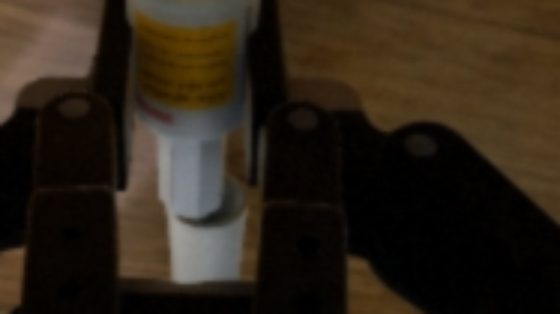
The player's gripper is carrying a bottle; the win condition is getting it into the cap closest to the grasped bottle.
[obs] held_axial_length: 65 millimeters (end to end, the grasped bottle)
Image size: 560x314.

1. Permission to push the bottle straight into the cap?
No. Swing the bottle's tail end 5° away from the viewer, pivoting on its leading end. Shift the bottle 3.5 mm to the right and 7.0 mm away from the viewer. Then guide it straight in.
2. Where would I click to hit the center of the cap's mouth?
(207, 197)
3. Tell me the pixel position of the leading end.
(191, 192)
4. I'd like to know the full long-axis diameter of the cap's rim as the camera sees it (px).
69 px
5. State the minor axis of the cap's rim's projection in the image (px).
51 px
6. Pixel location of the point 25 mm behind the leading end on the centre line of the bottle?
(192, 114)
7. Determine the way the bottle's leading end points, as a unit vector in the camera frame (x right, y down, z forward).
[0.00, 0.81, 0.58]
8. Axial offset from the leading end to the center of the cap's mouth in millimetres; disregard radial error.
8.5 mm
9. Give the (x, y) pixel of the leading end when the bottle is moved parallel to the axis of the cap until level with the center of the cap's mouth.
(191, 219)
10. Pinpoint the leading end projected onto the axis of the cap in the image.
(207, 170)
